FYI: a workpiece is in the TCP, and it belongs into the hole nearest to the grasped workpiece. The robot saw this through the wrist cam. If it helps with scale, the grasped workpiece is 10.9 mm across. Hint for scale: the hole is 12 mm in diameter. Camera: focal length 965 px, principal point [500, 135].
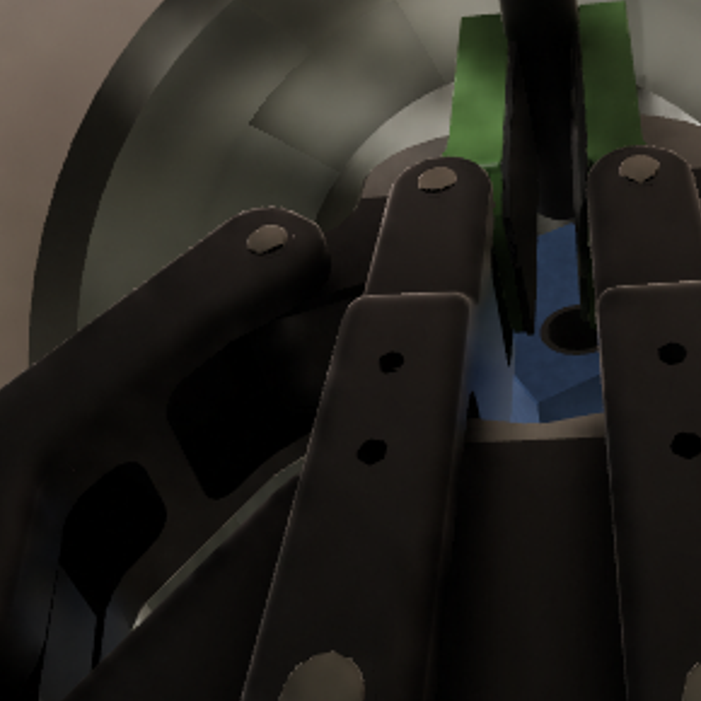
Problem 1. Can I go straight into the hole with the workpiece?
No. Swing the workpiece's tail end 15° away from the camera, pivoting on its leading end. Then push it straight in.
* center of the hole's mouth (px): [579, 328]
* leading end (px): [564, 208]
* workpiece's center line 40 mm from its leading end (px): [539, 15]
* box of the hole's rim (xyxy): [547, 308, 612, 350]
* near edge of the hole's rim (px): [582, 350]
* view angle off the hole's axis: 52°
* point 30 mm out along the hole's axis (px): [562, 187]
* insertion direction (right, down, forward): [0.14, 0.89, 0.44]
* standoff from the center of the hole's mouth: 26.2 mm
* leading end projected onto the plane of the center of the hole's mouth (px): [579, 330]
